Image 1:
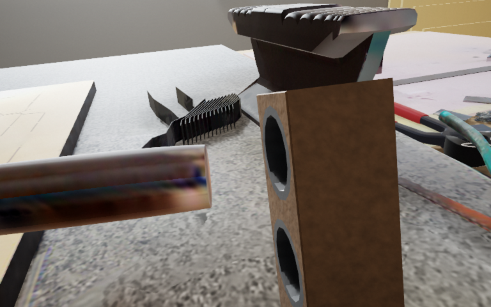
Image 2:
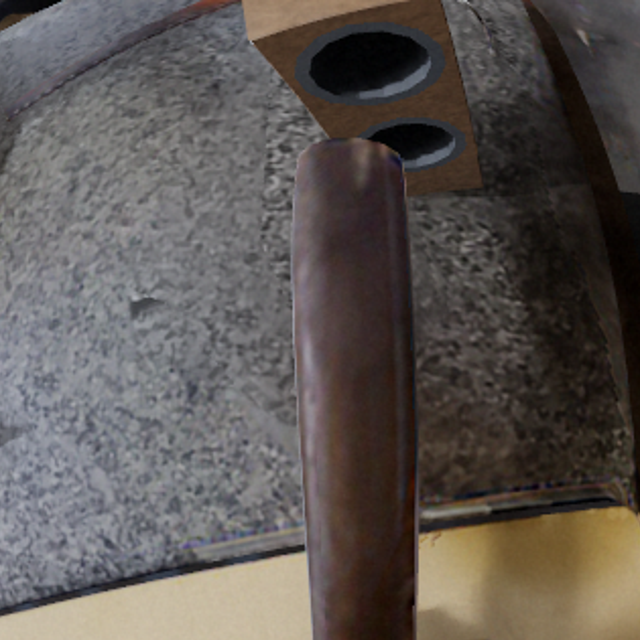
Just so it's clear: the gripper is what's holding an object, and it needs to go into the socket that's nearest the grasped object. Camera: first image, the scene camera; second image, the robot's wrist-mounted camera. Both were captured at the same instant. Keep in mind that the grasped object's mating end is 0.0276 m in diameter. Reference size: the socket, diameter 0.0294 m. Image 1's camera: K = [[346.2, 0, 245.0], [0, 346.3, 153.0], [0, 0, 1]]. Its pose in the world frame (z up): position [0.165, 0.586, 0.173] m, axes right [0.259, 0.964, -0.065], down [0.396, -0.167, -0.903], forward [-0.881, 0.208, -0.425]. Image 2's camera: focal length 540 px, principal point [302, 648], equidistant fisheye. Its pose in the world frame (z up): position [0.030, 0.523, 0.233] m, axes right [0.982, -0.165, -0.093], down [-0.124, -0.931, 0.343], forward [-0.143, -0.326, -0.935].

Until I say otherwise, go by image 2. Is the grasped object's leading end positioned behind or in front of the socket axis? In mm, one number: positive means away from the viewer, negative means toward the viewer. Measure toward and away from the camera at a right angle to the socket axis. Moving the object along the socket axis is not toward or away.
8.8
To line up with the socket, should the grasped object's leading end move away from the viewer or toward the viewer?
toward
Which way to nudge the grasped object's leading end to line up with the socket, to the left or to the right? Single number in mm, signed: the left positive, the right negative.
-9.8
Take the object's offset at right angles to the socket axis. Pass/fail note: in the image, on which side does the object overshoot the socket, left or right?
Left
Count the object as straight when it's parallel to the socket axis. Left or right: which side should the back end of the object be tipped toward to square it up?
Right
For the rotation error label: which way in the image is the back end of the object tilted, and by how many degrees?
Left, 6°
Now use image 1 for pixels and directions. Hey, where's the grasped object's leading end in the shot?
[209, 176]
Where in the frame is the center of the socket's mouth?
[275, 153]
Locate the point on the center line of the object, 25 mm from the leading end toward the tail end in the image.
[146, 182]
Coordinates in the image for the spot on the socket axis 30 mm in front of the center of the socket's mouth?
[196, 165]
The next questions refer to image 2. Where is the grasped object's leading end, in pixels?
[349, 162]
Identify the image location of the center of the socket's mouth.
[370, 67]
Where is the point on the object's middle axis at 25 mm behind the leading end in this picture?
[352, 246]
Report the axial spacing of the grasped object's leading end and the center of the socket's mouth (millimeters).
25.2
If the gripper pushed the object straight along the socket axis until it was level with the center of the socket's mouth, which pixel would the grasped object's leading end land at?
[335, 91]
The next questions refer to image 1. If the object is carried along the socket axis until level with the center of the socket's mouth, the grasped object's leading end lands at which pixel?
[269, 166]
